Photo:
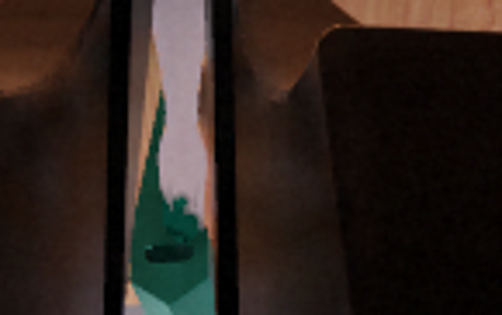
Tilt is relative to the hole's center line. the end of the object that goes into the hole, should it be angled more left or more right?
right

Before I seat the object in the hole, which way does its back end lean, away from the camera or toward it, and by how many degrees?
Toward the camera, by 4 degrees.

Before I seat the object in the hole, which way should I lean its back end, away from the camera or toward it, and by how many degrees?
Away from the camera, by 4 degrees.

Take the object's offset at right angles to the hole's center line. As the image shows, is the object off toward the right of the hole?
Yes

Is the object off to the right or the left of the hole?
It's off to the right.
